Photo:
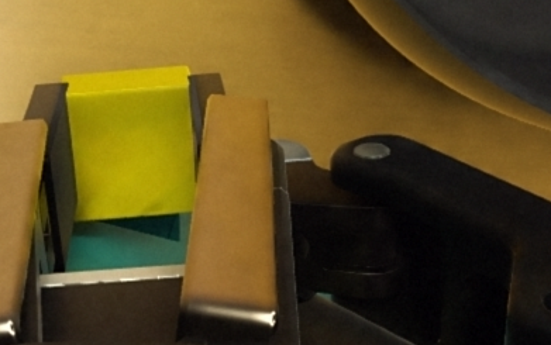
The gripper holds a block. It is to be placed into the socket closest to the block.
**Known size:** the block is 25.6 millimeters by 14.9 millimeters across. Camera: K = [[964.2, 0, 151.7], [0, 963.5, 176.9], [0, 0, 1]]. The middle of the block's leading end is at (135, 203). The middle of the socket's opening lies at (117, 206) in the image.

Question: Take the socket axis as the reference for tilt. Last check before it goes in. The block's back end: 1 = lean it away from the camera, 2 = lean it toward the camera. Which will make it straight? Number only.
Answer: 2
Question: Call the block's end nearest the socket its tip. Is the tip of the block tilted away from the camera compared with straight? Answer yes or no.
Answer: no
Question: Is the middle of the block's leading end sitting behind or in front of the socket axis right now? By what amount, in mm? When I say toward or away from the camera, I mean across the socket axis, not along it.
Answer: in front, 11.0 mm
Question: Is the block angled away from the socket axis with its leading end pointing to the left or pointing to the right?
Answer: right
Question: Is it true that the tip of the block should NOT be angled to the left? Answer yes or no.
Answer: no
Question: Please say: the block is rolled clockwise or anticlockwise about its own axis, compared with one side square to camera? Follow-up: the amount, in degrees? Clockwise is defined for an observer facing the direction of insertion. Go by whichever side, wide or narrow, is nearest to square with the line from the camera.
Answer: clockwise, 1.7 deg
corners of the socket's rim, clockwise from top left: (58, 173), (179, 205), (179, 242), (48, 208)
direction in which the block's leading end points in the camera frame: [0.08, 0.93, 0.35]
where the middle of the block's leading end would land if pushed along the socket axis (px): (126, 234)
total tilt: 20.6 deg
